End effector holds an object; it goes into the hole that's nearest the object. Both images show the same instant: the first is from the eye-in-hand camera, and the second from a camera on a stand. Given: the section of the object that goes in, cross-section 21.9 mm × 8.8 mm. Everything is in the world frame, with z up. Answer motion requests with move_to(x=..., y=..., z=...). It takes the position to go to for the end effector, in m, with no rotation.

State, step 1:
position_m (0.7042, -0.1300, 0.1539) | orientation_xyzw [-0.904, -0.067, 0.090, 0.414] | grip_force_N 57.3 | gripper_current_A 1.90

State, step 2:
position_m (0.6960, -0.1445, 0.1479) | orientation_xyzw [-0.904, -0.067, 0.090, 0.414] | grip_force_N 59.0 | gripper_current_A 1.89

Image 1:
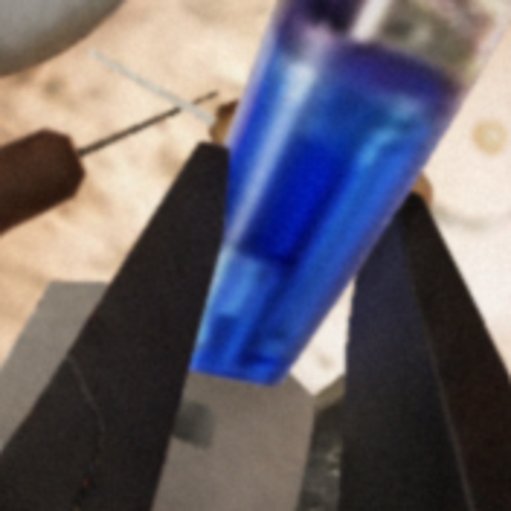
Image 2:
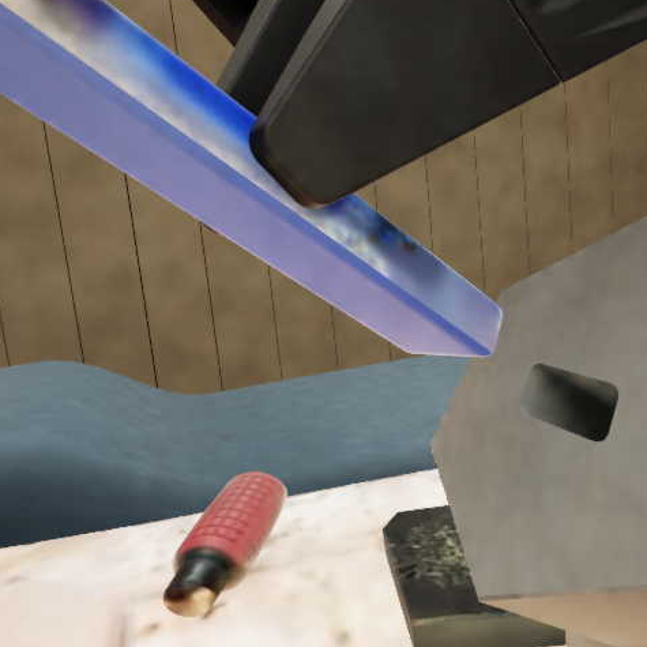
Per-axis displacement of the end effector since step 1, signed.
(-0.0082, -0.0145, -0.0060)
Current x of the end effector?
0.6960 m
